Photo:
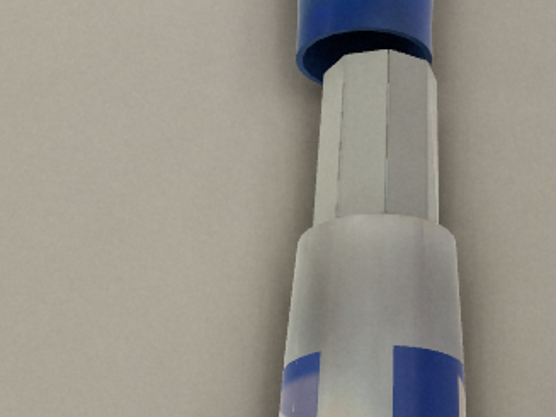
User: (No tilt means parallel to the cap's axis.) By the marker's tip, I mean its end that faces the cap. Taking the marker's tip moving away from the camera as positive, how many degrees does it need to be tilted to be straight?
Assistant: -2°
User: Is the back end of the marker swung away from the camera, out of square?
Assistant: No
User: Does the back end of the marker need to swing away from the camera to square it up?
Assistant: Yes
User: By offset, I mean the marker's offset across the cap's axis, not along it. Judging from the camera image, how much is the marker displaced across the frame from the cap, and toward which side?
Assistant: 2 mm toward the right
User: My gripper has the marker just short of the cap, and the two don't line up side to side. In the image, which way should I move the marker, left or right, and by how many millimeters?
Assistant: Left, 2 mm
